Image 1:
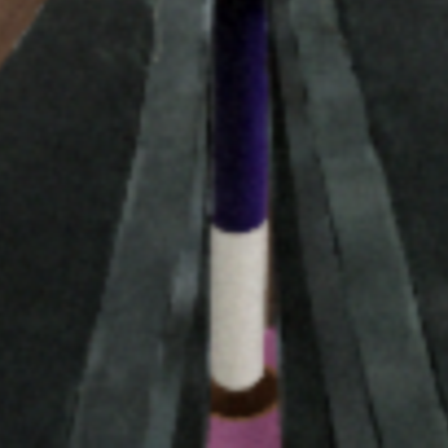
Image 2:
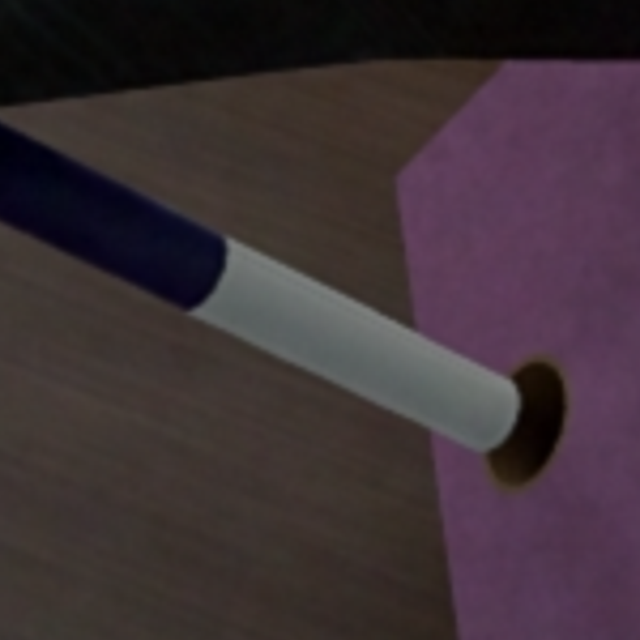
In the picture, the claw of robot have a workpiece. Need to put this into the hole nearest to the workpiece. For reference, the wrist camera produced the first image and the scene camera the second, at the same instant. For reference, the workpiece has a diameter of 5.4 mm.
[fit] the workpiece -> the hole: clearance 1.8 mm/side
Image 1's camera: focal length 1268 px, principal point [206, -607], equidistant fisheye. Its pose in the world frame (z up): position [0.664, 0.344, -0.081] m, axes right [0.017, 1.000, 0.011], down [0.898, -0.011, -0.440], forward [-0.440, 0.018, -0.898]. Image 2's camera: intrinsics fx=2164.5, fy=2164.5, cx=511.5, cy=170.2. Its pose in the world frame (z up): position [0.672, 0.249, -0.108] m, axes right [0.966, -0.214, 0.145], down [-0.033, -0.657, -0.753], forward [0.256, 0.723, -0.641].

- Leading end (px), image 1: [236, 370]
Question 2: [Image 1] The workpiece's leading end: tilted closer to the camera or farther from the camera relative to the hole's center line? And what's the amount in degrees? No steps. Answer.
Farther, 8°
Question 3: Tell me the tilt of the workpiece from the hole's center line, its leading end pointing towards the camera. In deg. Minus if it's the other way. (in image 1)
-8
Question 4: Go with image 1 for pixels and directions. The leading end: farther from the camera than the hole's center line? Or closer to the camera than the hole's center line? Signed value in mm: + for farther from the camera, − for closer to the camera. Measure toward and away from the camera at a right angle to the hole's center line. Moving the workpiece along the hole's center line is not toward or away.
0.2
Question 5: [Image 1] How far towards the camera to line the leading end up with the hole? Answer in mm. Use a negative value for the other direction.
0.2
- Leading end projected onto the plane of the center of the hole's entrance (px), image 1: [236, 387]
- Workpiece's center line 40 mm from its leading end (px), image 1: [238, 108]
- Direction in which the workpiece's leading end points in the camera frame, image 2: [0.70, 0.41, 0.59]
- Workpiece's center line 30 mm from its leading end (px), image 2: [150, 246]
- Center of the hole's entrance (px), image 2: [525, 423]
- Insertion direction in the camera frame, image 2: [0.79, 0.32, 0.52]
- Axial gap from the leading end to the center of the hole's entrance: 2.9 mm
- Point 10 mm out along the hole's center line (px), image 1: [237, 326]
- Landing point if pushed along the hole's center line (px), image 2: [523, 425]
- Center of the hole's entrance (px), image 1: [236, 388]
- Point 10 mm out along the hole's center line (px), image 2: [410, 385]
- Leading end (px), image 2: [491, 414]
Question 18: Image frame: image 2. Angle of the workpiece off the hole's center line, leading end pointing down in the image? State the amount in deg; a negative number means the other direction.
6
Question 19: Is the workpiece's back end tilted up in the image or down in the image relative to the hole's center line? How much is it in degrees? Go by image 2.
Up, 6°
